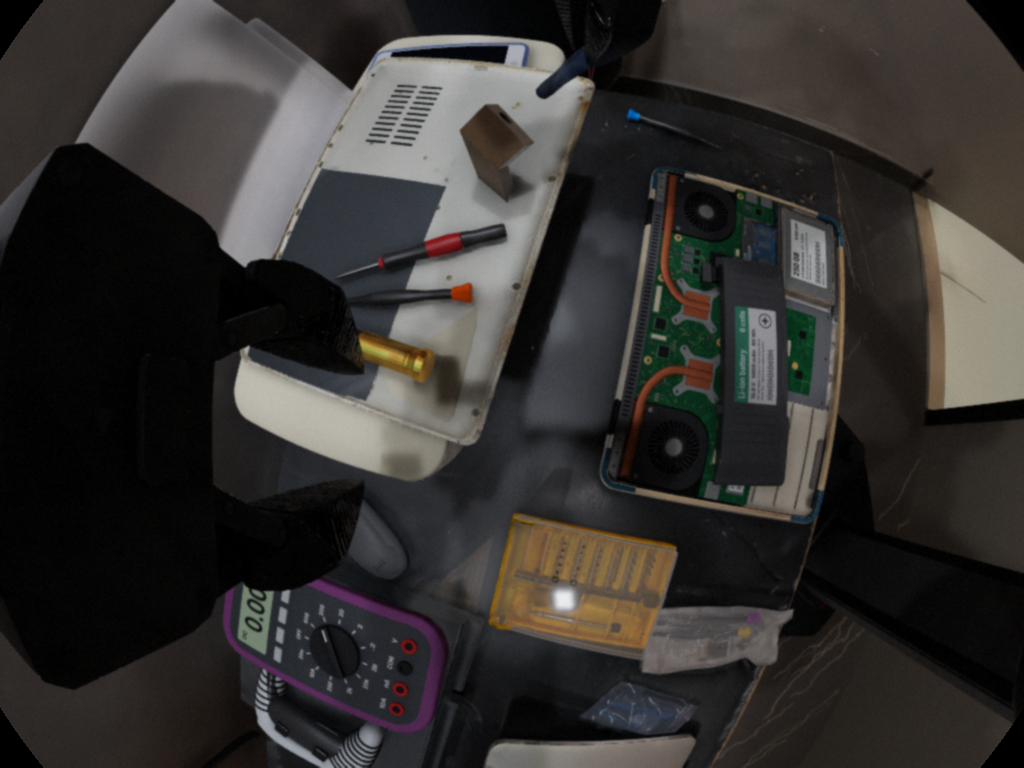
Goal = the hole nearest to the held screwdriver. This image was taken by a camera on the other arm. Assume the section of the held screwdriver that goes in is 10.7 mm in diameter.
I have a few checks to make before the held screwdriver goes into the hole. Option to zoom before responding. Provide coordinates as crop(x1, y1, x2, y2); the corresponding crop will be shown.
crop(480, 40, 610, 170)
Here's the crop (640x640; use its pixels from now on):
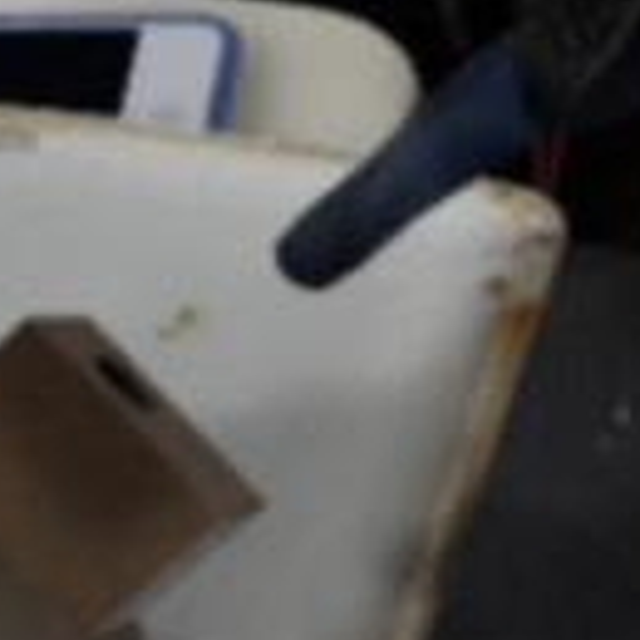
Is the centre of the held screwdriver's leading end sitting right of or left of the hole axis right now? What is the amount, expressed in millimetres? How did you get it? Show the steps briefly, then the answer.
Leading end at (288, 276), hole at (126, 385)
Gap along the axis ≈ 26.6 mm
Pushed straight in, it lands at (148, 401)
Its miss has a component of 26.7 px right
Scale that way ≈ 7.12 px/mm
Offset = 26.7 / 7.12 = 3.8 mm
Answer: right, 3.8 mm
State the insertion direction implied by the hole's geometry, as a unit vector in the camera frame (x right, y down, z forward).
[-0.70, 0.41, 0.59]
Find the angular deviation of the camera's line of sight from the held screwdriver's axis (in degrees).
82°
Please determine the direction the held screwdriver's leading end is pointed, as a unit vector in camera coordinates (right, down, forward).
[-0.70, 0.42, 0.58]
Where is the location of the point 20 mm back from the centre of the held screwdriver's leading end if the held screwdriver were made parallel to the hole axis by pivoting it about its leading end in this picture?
(398, 183)
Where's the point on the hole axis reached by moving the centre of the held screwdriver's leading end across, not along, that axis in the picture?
(266, 258)
